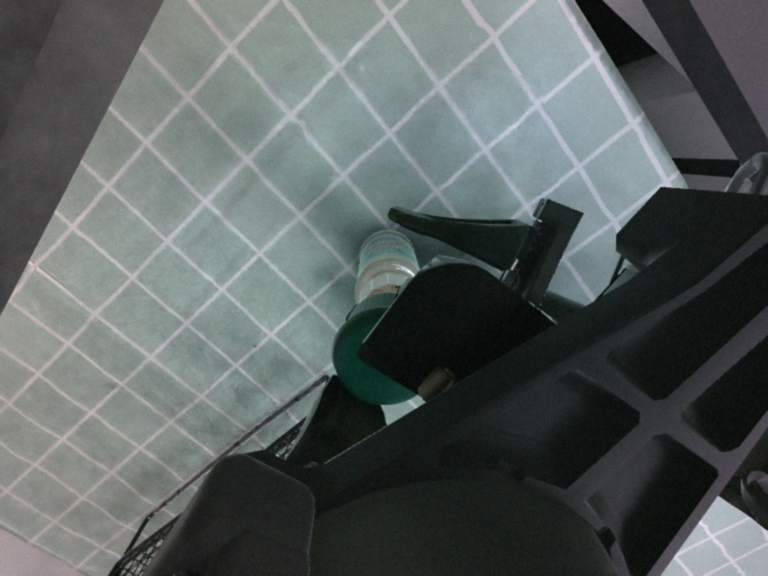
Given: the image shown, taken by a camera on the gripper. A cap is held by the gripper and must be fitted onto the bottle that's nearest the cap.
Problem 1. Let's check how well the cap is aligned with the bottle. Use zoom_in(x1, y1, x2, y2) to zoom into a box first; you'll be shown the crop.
zoom_in(330, 230, 480, 380)
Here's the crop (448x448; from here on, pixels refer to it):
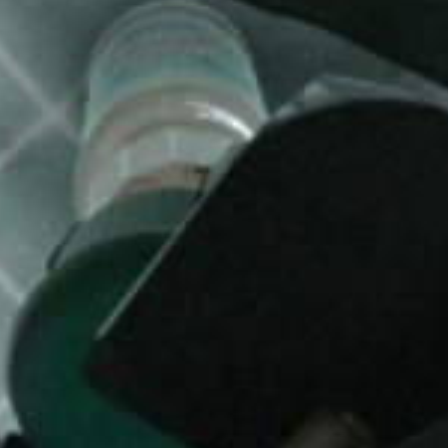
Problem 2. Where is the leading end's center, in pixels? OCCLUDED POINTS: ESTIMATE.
(174, 305)
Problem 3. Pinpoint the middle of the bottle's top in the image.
(185, 252)
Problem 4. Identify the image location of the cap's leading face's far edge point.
(183, 416)
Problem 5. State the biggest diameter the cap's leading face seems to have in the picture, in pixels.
252 px
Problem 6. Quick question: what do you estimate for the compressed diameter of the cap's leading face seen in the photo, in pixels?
228 px
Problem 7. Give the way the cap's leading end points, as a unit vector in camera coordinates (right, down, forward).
[0.05, -0.31, 0.95]
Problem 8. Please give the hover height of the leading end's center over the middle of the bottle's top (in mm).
21 mm
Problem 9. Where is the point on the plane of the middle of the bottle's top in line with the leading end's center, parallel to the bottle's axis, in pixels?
(170, 241)
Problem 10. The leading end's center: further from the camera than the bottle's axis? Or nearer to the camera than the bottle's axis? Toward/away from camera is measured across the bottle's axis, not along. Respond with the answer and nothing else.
nearer
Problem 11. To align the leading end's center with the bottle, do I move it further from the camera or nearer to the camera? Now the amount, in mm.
further, 2 mm
